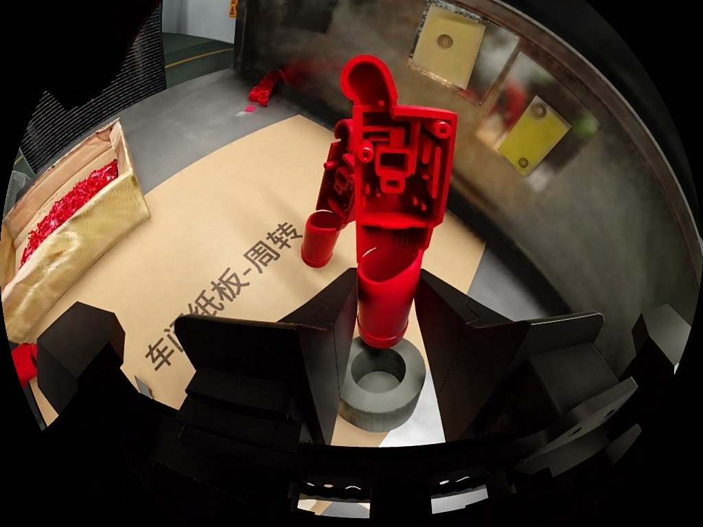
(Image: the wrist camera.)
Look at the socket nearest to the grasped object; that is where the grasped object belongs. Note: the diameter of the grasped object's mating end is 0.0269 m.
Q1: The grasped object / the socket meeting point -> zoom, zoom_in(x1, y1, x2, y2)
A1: zoom_in(240, 140, 560, 460)
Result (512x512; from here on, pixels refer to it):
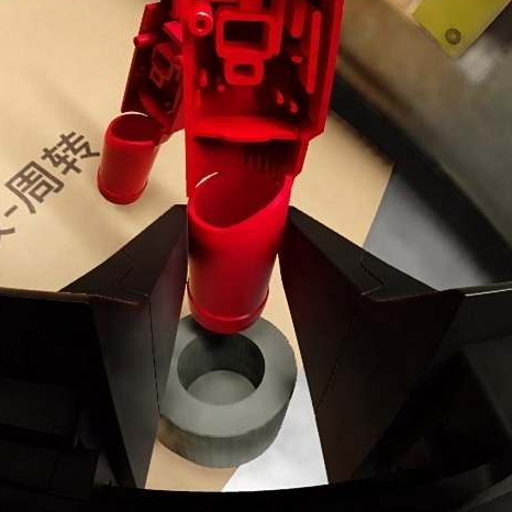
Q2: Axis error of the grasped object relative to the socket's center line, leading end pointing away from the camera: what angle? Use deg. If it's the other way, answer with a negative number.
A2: 6
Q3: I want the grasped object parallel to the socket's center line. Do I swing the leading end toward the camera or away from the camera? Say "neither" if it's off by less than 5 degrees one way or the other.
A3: toward
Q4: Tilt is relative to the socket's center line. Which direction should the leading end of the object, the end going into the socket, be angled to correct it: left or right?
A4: right
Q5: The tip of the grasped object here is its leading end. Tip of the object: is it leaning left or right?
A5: Left.
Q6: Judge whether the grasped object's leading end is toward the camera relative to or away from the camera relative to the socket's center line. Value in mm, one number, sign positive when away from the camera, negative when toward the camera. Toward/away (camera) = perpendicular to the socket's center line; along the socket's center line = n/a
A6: 19.3
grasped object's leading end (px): (226, 301)
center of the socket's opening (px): (221, 365)
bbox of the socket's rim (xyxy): [177, 330, 265, 405]
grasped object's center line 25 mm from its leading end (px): (231, 254)
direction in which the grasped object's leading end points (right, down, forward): [0.03, 0.75, 0.66]
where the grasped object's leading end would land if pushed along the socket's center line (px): (226, 320)
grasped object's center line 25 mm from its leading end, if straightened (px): (225, 248)
